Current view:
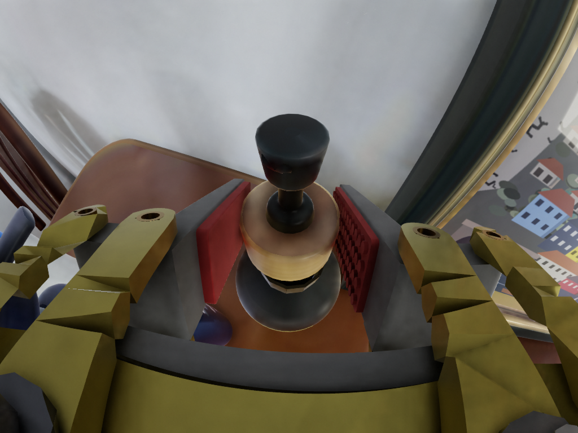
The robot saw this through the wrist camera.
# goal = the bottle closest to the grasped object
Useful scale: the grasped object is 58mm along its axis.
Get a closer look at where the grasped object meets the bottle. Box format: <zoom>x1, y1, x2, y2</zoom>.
<zoom>140, 100, 390, 350</zoom>
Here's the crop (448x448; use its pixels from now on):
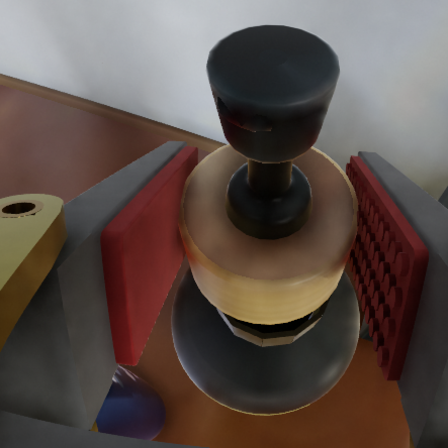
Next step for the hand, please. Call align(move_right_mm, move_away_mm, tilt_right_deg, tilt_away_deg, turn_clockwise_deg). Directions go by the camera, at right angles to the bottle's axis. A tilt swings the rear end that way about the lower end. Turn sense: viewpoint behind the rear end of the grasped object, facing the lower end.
align(2.0, -4.0, 2, -10, 0)
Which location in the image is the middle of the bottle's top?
(272, 277)
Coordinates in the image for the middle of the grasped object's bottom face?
(267, 253)
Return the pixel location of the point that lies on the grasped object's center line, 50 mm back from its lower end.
(272, 98)
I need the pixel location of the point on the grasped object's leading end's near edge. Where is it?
(257, 326)
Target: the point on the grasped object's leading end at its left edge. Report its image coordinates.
(191, 245)
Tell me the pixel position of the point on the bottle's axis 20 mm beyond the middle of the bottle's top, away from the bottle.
(275, 252)
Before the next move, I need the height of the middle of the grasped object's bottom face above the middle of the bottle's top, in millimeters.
6 mm
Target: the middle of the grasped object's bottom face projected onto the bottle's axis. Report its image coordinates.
(273, 270)
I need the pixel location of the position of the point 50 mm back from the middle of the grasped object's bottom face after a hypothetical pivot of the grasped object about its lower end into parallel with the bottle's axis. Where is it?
(277, 143)
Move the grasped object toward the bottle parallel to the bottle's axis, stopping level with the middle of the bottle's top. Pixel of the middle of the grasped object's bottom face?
(266, 261)
